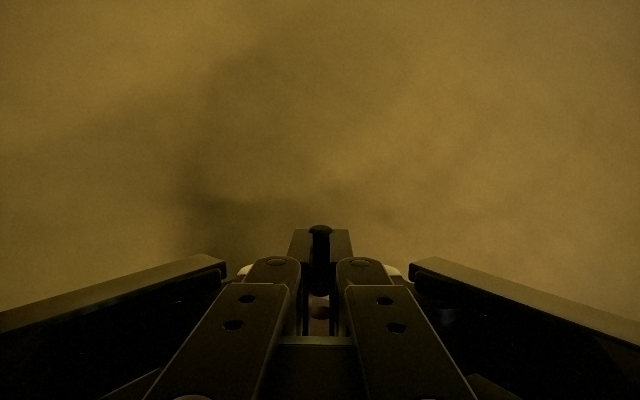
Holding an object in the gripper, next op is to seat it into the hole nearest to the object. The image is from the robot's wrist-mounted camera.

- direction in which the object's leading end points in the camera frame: [-0.01, 0.97, 0.25]
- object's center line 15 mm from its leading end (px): [320, 253]
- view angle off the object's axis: 62°
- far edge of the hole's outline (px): [321, 306]
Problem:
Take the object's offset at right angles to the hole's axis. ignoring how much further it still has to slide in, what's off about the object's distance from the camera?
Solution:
it's too close
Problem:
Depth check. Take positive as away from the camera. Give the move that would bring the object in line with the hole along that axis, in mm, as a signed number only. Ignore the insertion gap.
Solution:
+3
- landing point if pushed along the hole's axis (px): [320, 317]
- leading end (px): [320, 292]
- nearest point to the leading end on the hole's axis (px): [321, 288]
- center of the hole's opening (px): [321, 312]
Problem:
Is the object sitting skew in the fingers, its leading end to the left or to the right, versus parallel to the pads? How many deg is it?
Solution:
0°
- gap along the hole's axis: 10 mm
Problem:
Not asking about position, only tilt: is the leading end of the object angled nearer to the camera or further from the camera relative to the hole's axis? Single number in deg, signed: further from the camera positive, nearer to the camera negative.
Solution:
1
